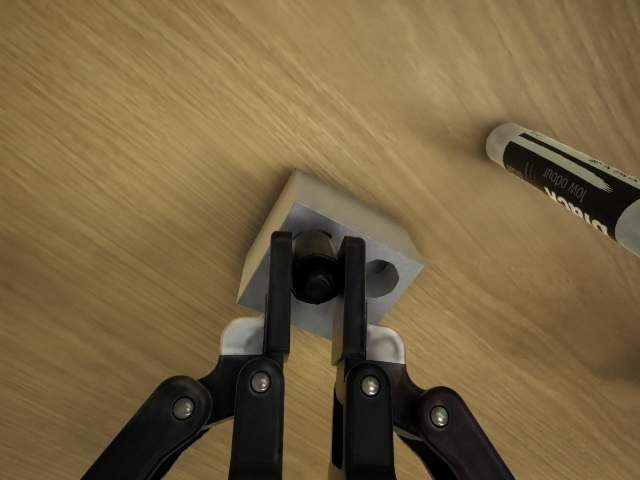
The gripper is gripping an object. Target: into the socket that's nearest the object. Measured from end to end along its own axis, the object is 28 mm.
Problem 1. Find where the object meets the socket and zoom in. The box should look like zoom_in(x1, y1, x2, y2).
zoom_in(240, 180, 380, 320)
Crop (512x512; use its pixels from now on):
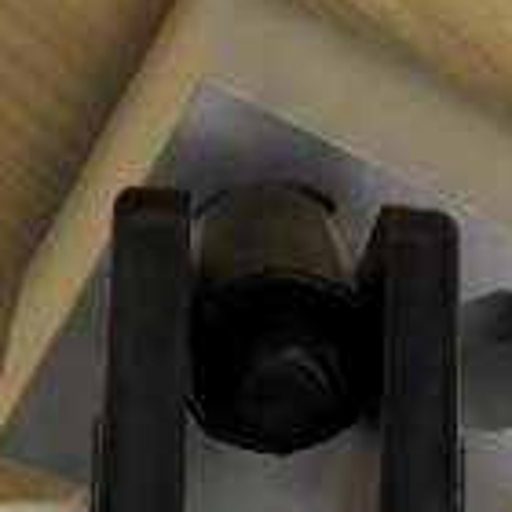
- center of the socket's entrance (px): (268, 256)
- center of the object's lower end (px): (264, 259)
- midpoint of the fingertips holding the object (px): (283, 237)
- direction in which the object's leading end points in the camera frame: [-0.07, -0.39, 0.92]
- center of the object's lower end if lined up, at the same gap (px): (271, 292)
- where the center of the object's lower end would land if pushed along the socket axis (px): (261, 224)
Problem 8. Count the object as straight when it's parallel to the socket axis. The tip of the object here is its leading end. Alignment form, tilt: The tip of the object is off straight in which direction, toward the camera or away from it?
The tip is off straight by 6° away from the camera.
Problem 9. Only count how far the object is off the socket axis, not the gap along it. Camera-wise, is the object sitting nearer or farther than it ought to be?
nearer
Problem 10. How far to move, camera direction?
4.0 mm away from the camera.
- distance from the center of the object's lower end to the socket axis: 4.1 mm
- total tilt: 6°
